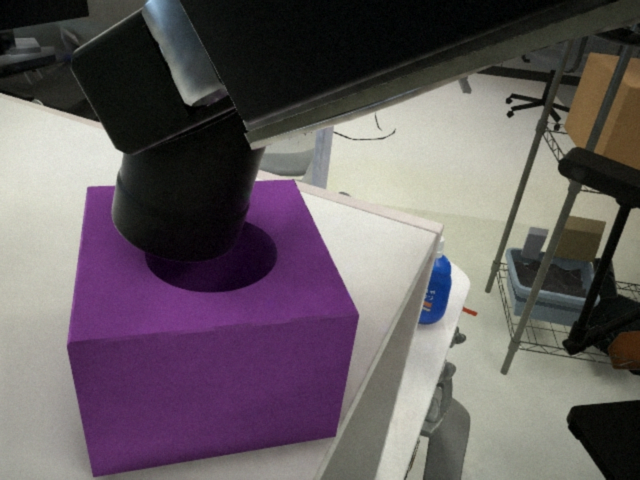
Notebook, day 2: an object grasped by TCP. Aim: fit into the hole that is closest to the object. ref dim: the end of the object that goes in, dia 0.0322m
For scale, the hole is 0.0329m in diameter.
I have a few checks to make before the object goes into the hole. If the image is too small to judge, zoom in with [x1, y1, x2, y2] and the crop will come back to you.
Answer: [0, 20, 380, 400]
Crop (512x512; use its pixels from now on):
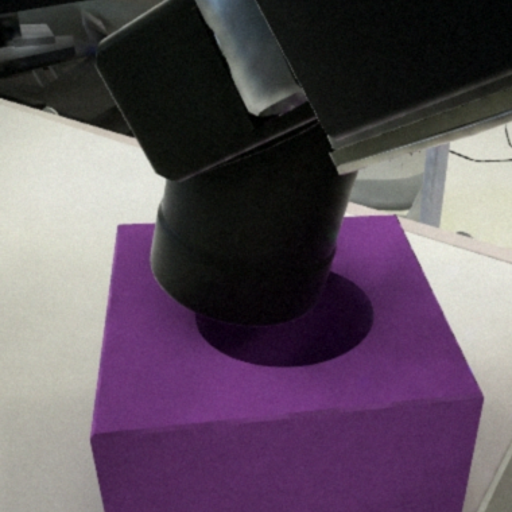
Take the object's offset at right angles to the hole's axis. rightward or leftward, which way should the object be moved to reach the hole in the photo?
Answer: rightward
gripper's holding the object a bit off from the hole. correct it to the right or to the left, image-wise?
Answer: to the right
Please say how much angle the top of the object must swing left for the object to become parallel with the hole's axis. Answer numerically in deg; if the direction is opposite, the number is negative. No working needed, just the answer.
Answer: 13
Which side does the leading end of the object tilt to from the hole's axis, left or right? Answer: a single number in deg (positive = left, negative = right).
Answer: 13
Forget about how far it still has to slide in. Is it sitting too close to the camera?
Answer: No
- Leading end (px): (237, 278)
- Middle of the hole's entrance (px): (286, 310)
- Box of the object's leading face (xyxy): [149, 232, 318, 331]
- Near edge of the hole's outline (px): (290, 367)
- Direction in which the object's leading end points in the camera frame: [-0.33, 0.80, 0.51]
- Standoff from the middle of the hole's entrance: 3.2 mm
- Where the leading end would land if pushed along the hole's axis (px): (238, 292)
